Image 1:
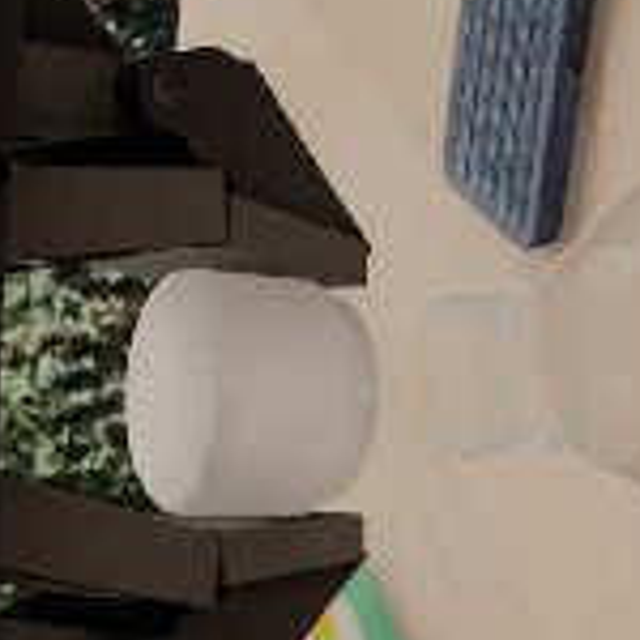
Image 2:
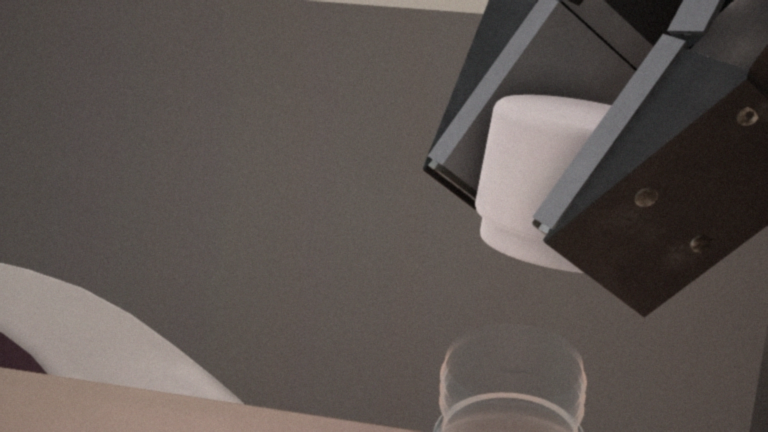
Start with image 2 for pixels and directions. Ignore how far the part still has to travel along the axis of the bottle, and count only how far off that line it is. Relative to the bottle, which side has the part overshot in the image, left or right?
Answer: Right

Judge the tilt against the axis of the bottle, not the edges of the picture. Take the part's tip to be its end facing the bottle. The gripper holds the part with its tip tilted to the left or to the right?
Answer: The tip is tilted to the left.

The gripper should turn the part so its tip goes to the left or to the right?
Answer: So the tip goes to the right.

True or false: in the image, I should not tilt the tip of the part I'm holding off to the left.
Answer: True

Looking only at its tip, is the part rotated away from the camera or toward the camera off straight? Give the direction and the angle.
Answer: Toward the camera, 15°

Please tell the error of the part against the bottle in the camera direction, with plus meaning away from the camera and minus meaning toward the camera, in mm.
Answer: +4 mm
